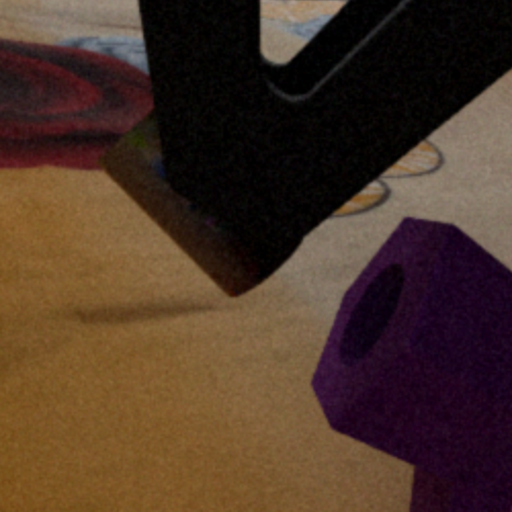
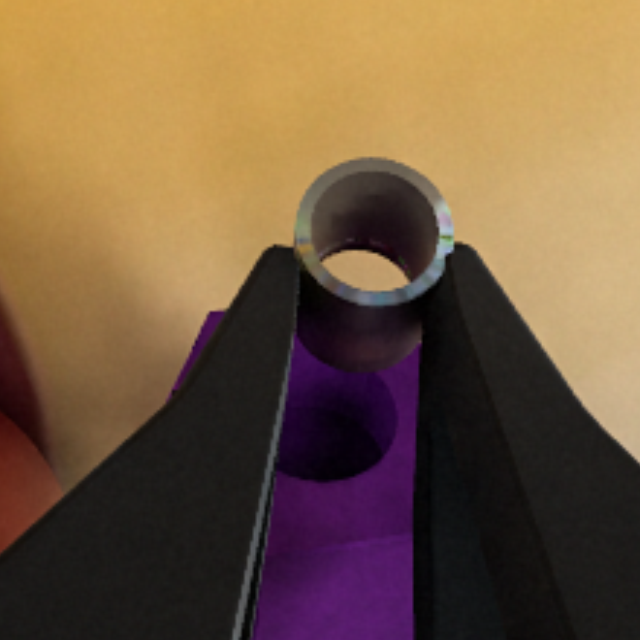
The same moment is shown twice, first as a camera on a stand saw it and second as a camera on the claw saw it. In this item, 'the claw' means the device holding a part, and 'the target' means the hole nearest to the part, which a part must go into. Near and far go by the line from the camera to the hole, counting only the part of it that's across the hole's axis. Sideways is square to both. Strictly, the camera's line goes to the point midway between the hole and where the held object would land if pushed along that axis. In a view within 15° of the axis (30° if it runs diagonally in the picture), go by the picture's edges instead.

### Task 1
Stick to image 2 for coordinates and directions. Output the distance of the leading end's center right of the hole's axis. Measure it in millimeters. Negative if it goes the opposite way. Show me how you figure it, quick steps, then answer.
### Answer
Leading end at (358, 304), hole at (318, 412)
Gap along the axis ≈ 16.0 mm
Pushed straight in, it lands at (344, 398)
Its miss has a component of 24.3 px right
Scale that way ≈ 9.03 px/mm
Offset = 24.3 / 9.03 = 2.7 mm
Final answer: 2.7
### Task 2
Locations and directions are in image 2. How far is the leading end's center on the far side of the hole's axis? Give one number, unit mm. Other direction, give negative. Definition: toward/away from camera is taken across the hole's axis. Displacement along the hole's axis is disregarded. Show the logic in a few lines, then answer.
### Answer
Image 2: leading end at (358, 304), hole at (318, 412)
Image 1: leading end at (265, 261), hole at (369, 315)
Let g be the gap along the axis, d the offset away from image 2's camera, and s the offset to the right in image 2
s ≈ 2.7 mm
In image 2 it looks 11.5 mm out along the axis: 0.6 g + 0.8 d - 0.01 s = 11.5
In image 1 it looks 16.3 mm out along the axis: 0.95 g + 0.12 d + 0.29 s = 16.3
Solving: g = 16.0 mm, d = 2.4 mm
Final answer: 2.4
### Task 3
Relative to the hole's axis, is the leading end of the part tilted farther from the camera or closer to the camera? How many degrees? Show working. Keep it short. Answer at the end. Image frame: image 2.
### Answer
Leading end at (358, 304)
10 mm back along its center line: (365, 269)
If it were straight, that would be at (367, 238)
The difference has a component of 26.4 px closer to the camera
At about 7.44 px/mm, that's 26.4 / 7.44 = 3.5 mm
Its rear end leans asin(3.5 / 10) = 20° that way, so its leading end points farther from the camera
Final answer: 20 degrees farther
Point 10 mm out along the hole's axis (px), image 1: (311, 279)
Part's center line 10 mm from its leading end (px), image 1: (210, 198)
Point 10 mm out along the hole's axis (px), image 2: (325, 355)
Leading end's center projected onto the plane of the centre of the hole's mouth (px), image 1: (360, 318)
